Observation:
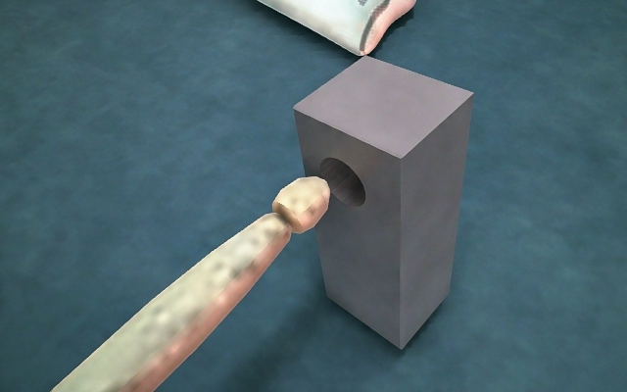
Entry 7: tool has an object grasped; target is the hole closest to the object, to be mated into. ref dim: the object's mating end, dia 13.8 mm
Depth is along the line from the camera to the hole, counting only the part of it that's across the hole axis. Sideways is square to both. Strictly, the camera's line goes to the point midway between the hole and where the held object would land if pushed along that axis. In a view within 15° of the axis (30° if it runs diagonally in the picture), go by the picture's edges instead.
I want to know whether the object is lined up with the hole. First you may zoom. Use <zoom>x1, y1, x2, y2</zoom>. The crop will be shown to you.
<zoom>220, 70, 480, 330</zoom>
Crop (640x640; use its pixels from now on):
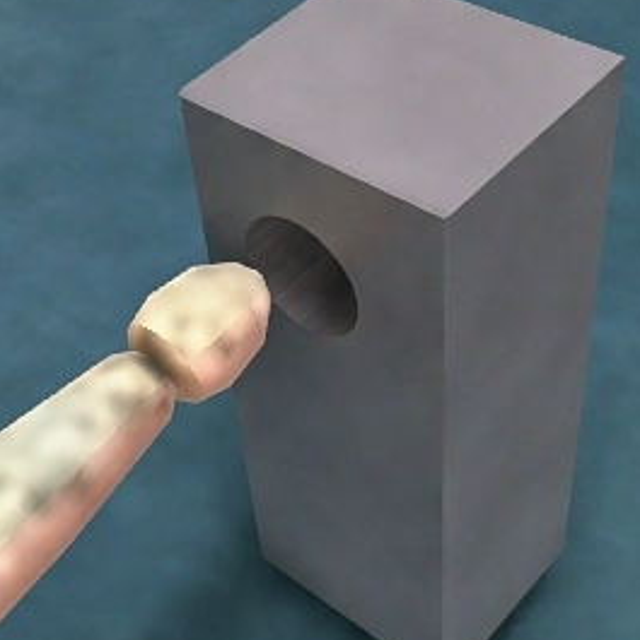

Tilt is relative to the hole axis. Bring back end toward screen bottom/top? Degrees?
Toward screen top, 2.8°

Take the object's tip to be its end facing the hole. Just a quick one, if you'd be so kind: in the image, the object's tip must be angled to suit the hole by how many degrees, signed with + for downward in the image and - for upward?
+2.8°

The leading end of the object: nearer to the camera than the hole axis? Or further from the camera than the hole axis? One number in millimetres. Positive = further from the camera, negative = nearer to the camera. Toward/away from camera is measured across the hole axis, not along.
5.1

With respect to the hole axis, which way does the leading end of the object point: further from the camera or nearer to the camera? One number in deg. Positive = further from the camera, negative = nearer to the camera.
-3.5

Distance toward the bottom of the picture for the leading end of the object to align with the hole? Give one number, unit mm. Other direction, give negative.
3.3

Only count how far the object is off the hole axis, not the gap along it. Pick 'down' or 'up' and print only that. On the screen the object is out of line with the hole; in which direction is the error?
up

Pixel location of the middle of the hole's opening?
(300, 277)

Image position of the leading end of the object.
(257, 277)

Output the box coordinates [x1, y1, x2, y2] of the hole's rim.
[245, 215, 358, 337]

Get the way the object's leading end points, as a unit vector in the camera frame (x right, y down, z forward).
[0.67, -0.63, 0.40]

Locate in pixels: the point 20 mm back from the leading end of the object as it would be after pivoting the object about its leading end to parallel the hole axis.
(137, 378)

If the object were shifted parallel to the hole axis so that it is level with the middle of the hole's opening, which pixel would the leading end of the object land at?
(265, 270)
